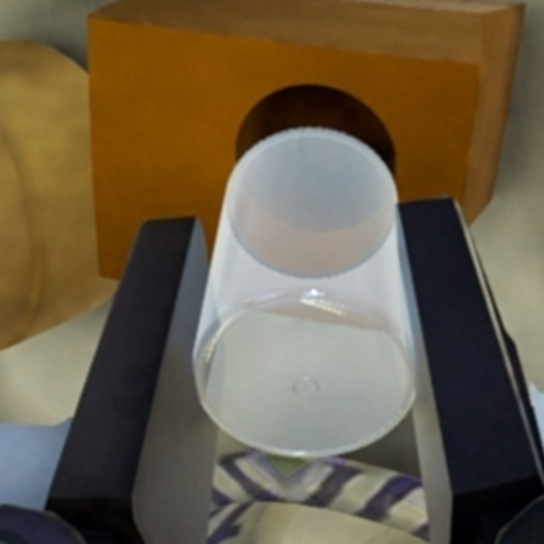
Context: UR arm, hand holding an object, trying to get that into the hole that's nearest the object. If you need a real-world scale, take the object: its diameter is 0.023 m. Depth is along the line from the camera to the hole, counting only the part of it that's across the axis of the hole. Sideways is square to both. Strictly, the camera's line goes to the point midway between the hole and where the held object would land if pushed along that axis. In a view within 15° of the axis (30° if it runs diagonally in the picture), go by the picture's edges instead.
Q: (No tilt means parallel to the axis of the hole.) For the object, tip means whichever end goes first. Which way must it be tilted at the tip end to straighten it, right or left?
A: right
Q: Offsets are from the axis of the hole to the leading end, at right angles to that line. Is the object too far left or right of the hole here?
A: right
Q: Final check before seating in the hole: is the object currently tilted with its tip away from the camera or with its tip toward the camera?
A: It is tilted with its tip 5° away from the camera.
